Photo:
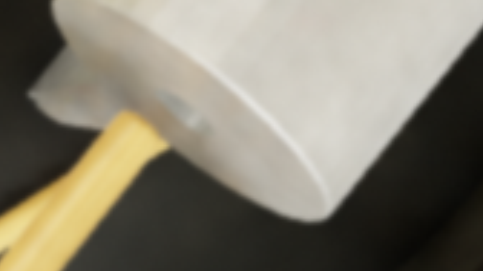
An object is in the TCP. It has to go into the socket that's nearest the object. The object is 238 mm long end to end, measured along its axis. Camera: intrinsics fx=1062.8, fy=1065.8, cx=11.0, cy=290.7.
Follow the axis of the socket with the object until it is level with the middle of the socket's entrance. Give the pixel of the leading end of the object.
(169, 91)

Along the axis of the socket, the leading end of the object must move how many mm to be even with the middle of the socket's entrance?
5.6 mm

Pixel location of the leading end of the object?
(143, 123)

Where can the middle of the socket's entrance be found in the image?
(184, 113)

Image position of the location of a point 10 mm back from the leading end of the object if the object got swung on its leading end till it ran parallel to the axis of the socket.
(97, 180)

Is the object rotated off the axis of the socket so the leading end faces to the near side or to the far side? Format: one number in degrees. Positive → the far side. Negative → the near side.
0.6

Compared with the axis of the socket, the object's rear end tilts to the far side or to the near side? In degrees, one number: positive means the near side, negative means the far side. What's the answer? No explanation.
0.6
